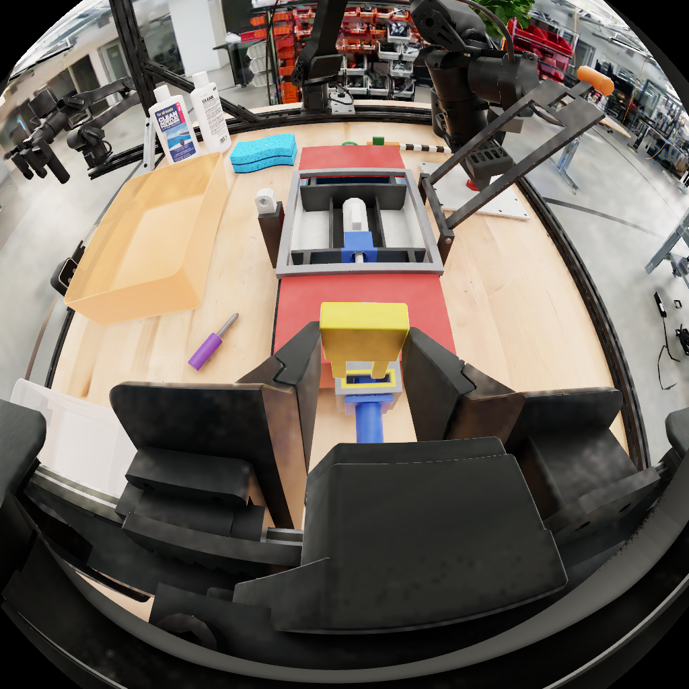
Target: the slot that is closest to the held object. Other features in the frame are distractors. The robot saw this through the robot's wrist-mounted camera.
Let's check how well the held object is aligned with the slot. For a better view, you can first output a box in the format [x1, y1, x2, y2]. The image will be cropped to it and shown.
[260, 300, 430, 470]
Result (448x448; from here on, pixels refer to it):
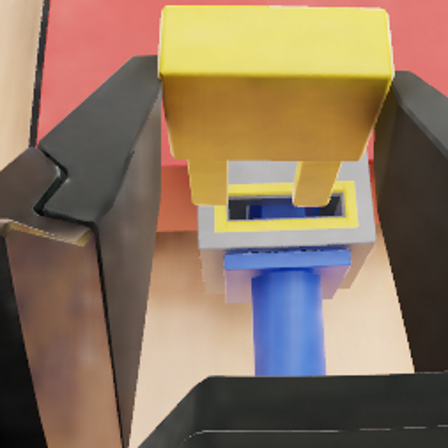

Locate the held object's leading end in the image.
[259, 202]

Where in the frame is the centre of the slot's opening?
[285, 206]

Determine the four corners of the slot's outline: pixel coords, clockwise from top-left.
[225, 195], [344, 191], [346, 217], [226, 221]

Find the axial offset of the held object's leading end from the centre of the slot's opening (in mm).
30 mm

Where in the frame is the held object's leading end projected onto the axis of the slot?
[294, 155]

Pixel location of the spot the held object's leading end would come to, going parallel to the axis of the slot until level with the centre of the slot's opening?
[255, 247]

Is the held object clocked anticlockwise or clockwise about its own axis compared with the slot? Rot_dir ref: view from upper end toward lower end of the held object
clockwise

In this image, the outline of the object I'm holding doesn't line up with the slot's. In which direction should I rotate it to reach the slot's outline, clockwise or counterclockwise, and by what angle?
Counterclockwise, 2.3°.

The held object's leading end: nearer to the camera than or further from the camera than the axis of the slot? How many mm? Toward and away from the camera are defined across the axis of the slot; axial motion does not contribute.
nearer, 11 mm

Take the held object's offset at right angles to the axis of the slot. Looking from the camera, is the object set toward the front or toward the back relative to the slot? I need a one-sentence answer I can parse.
It is set toward the front.

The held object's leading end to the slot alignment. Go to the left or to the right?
right
